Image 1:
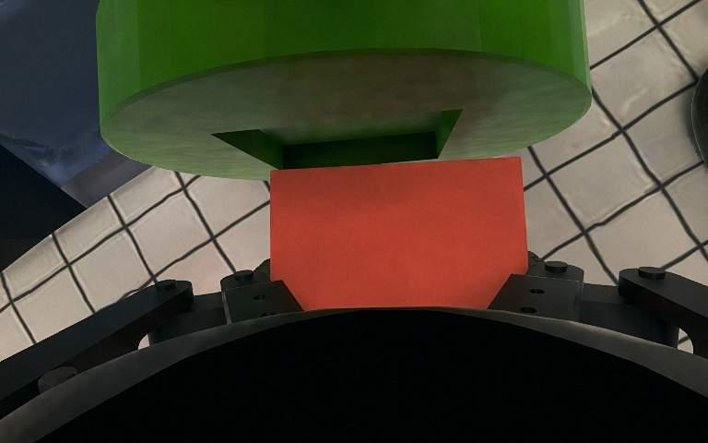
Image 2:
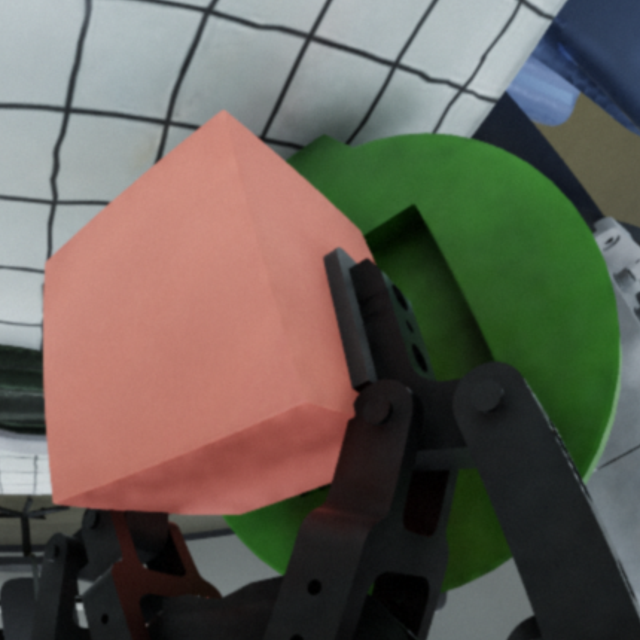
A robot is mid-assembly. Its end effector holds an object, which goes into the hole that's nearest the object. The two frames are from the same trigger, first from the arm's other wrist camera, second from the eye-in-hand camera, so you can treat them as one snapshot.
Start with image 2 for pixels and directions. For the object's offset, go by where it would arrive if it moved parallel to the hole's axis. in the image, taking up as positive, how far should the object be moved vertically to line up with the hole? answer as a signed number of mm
+14 mm

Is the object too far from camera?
Yes

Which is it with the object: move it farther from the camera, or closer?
Move it closer to the camera, 8 mm.
